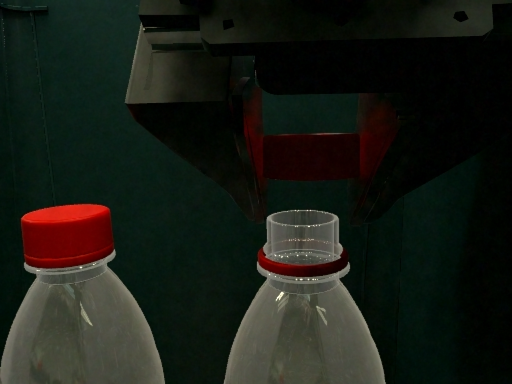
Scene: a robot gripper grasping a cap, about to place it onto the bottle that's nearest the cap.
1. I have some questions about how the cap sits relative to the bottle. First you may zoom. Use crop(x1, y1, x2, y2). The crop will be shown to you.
crop(240, 100, 430, 290)
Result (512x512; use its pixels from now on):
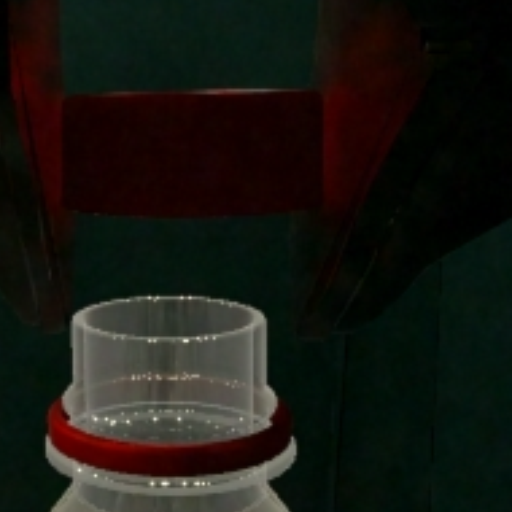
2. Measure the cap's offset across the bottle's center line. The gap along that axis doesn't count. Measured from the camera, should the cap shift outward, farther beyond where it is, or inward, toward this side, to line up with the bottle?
Outward
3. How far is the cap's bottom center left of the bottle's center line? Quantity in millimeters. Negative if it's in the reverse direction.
-3.0
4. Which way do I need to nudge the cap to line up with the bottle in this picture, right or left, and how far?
Left, 3.0 mm
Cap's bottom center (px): (190, 202)
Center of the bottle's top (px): (167, 315)
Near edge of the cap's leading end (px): (192, 218)
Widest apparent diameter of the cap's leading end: 264 px
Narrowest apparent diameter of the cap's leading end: 28 px
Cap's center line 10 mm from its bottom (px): (190, 119)
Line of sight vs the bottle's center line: 77°
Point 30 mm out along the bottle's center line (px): (165, 80)
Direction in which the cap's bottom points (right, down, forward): [0.03, 0.99, 0.14]
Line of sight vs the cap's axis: 84°
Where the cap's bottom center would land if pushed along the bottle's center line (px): (191, 325)
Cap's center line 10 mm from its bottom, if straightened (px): (190, 120)
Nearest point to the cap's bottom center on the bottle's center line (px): (166, 197)
